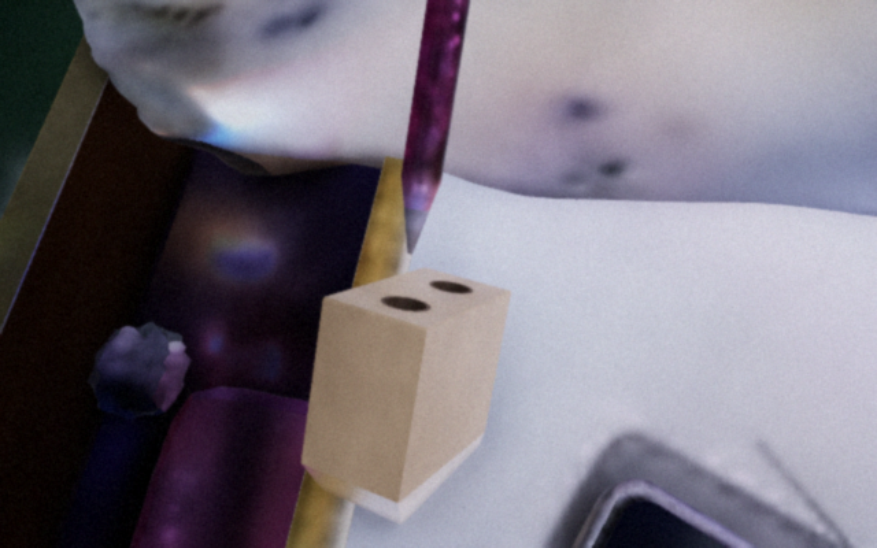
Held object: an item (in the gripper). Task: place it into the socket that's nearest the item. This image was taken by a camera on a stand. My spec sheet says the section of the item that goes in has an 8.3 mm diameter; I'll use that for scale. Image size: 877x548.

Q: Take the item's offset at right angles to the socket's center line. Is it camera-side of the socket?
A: Yes.
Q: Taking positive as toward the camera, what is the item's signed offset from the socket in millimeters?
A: +3.7 mm
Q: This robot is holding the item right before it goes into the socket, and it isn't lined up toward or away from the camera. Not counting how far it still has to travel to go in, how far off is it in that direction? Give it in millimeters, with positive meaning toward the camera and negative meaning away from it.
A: +3.7 mm
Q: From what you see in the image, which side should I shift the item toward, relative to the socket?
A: The right
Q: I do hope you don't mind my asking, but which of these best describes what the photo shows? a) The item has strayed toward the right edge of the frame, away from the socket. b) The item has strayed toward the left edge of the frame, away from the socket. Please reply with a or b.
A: b
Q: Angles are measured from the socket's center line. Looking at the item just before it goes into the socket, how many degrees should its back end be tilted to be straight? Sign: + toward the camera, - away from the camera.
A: +6°
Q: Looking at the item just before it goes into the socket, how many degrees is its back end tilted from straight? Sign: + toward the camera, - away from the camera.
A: -6°
